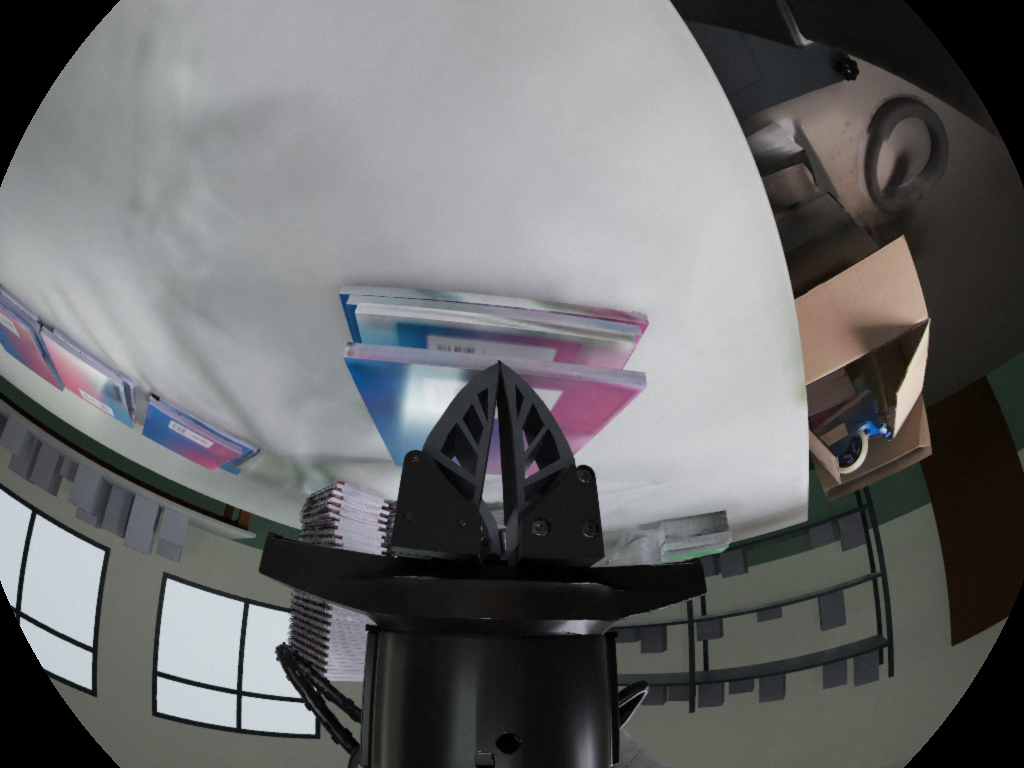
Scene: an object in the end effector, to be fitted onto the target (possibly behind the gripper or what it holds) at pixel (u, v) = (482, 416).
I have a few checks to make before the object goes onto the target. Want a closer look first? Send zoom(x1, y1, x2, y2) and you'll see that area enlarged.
zoom(190, 170, 720, 700)
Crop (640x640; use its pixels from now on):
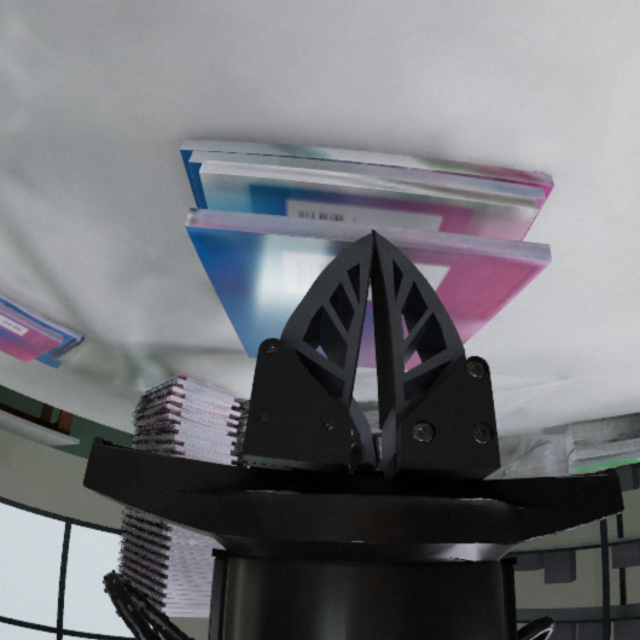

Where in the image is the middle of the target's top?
(353, 297)

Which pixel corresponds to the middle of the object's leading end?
(353, 313)

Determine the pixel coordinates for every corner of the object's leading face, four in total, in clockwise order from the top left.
(189, 207), (549, 244), (433, 361), (250, 347)

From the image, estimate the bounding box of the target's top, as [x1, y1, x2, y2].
[198, 171, 539, 363]

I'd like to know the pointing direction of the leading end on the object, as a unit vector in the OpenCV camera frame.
[0.03, -0.89, 0.45]

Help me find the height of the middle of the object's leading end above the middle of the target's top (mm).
16.2 mm

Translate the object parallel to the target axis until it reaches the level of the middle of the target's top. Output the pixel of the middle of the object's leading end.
(355, 288)

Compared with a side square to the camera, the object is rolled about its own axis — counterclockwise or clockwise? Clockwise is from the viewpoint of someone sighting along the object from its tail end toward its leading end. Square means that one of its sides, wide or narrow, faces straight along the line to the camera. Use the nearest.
clockwise

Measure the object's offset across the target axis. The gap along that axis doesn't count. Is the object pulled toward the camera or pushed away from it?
pulled

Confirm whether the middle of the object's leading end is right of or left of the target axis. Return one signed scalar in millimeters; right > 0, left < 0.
0.6

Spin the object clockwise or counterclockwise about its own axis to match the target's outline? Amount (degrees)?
counterclockwise, 1°

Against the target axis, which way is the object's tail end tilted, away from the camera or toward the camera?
away
